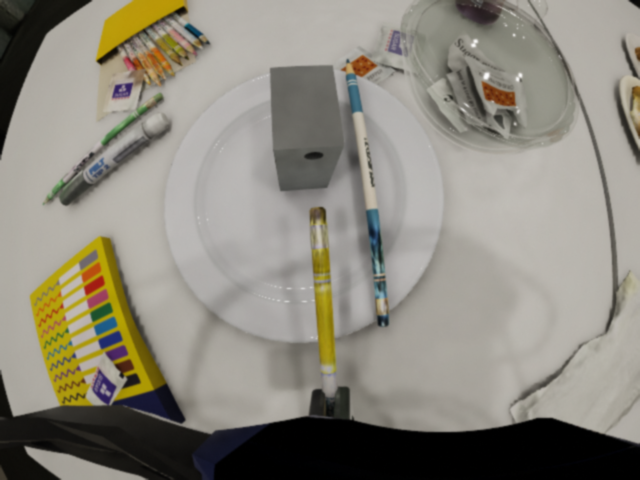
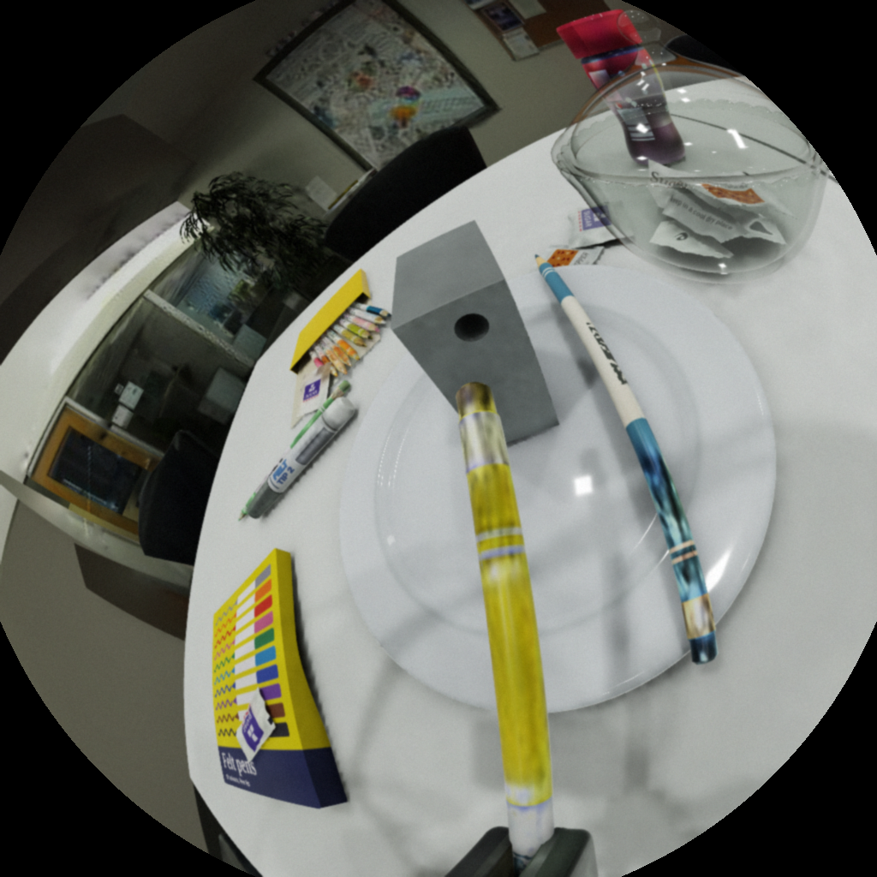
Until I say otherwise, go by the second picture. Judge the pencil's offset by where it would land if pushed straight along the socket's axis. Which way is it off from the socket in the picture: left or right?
Left
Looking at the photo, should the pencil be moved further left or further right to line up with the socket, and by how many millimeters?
Further right, 2 mm
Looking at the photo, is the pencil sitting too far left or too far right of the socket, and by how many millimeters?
Too far left, 2 mm
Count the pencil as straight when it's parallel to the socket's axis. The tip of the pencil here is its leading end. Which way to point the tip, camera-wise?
Away from the camera.
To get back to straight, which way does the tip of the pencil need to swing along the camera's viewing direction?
Away from the camera
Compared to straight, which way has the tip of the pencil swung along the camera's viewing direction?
Toward the camera
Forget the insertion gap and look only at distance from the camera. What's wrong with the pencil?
Too close to the camera.
